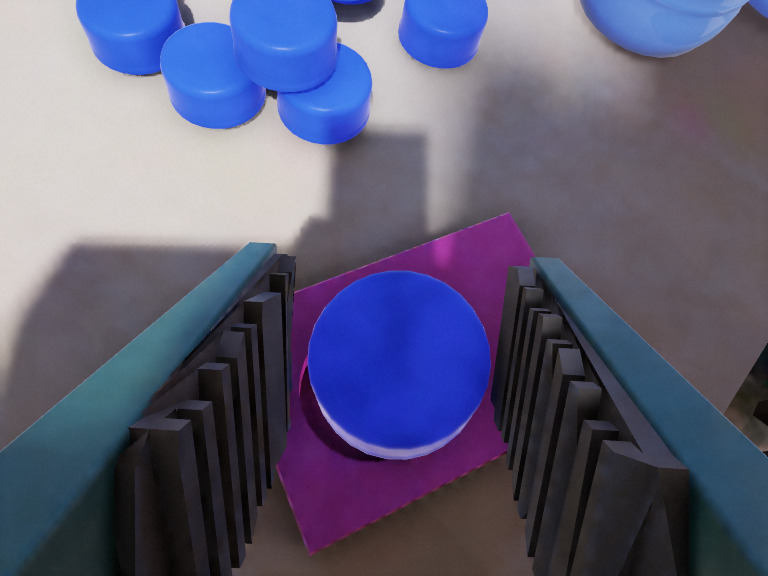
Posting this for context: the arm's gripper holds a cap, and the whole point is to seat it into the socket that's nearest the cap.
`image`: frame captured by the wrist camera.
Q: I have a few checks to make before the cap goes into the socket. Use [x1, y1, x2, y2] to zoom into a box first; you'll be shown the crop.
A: [220, 210, 570, 560]
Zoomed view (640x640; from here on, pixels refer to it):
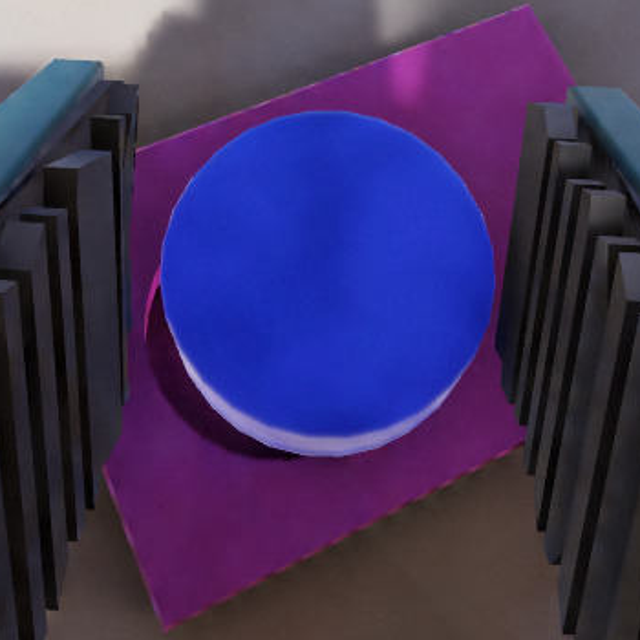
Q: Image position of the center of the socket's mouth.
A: (277, 321)
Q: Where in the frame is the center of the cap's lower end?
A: (323, 296)
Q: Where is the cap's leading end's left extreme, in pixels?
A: (171, 297)
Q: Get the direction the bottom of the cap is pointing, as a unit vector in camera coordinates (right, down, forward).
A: [0.00, 0.39, 0.92]
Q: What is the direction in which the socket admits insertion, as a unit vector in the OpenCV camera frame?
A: [-0.13, 0.37, 0.92]
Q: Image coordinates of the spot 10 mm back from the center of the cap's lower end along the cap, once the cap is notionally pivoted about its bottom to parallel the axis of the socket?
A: (341, 271)
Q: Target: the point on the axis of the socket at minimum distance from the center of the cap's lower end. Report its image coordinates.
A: (307, 268)
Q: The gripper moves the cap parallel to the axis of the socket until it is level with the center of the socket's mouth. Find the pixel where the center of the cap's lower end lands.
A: (290, 344)
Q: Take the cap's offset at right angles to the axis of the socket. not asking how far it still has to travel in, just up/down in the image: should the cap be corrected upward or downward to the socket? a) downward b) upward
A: b
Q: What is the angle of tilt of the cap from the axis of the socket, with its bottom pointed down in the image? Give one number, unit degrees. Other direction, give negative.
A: 1
